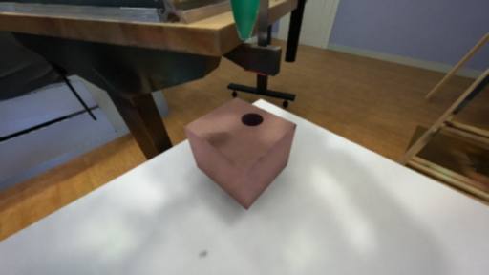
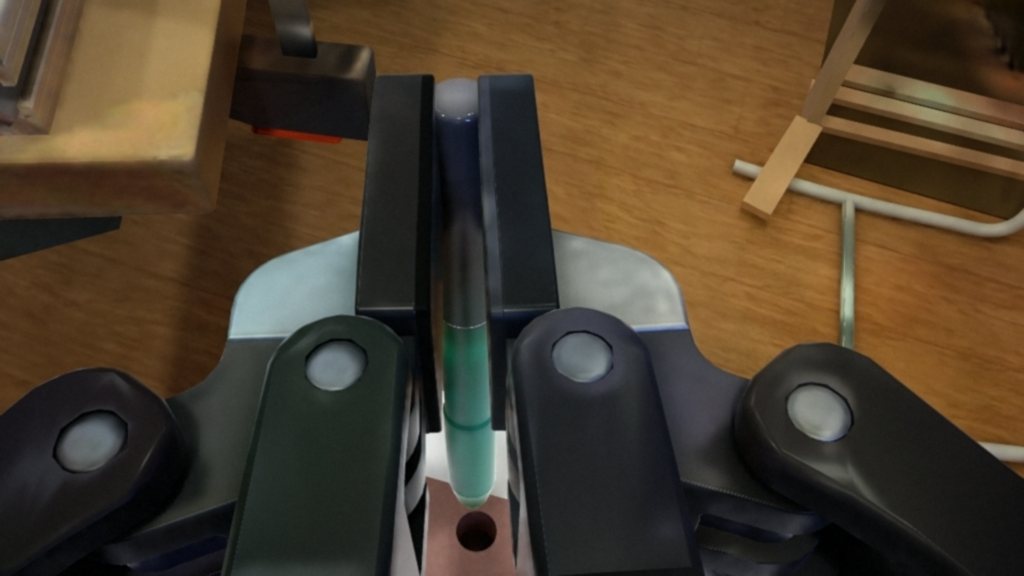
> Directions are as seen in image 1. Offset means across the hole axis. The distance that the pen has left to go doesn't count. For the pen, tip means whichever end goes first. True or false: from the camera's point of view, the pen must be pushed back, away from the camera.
True
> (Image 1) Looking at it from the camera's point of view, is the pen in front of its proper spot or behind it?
front
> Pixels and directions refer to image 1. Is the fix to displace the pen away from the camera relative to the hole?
Yes
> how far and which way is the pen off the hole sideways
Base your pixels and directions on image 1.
3 mm left
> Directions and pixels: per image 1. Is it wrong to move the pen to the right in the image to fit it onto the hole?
No
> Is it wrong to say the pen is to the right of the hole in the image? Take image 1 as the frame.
Yes
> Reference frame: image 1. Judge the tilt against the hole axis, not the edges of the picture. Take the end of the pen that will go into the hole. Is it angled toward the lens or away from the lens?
Toward the lens
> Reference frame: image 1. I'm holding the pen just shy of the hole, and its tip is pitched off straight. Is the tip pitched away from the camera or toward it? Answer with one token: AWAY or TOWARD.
TOWARD
